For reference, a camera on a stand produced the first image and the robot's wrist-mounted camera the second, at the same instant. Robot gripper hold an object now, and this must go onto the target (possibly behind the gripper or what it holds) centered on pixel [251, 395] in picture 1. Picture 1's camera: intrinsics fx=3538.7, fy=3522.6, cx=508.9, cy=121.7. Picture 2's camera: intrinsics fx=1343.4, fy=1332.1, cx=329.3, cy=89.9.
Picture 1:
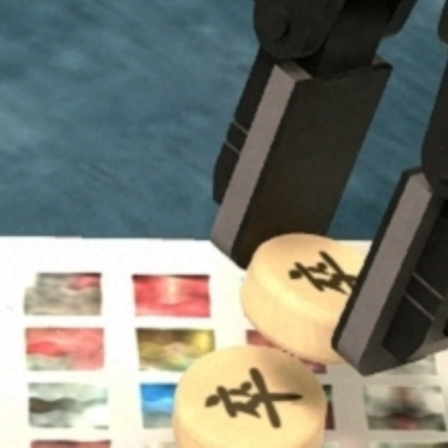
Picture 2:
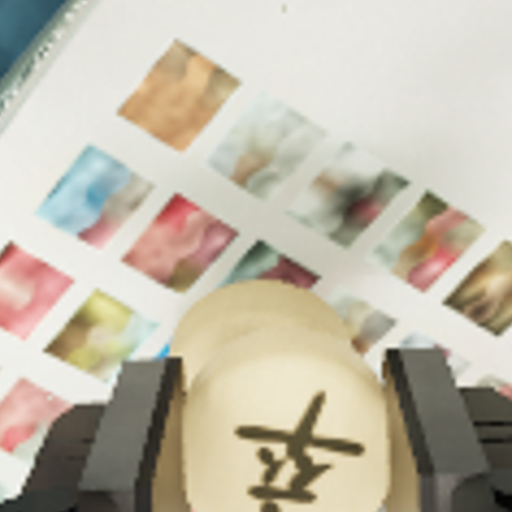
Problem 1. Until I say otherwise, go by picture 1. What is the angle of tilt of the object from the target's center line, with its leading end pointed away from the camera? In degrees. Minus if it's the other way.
-14

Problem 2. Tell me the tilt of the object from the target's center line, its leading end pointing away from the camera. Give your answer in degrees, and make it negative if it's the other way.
-14

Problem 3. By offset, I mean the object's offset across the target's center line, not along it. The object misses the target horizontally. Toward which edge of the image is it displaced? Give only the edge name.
right

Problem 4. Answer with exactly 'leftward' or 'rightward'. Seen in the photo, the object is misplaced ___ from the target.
rightward

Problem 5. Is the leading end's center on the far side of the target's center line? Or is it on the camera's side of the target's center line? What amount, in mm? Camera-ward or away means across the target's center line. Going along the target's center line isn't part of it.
Far side, 3.2 mm

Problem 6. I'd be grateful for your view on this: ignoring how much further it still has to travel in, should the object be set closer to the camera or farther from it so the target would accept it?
closer

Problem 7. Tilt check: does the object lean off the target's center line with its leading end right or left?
Left

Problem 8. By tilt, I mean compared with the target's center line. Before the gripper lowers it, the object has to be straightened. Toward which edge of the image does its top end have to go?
Left
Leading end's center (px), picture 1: (309, 322)
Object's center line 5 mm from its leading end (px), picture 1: (319, 298)
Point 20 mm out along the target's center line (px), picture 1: (260, 311)
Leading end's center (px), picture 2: (285, 424)
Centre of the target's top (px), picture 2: (260, 394)
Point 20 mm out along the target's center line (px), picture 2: (257, 503)
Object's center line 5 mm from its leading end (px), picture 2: (286, 440)
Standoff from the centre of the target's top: 15.3 mm
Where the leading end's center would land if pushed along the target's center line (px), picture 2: (286, 345)
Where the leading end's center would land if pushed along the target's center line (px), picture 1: (302, 386)

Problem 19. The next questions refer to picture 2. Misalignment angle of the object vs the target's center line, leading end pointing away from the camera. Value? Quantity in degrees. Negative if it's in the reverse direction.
20

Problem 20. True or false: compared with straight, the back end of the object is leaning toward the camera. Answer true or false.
true
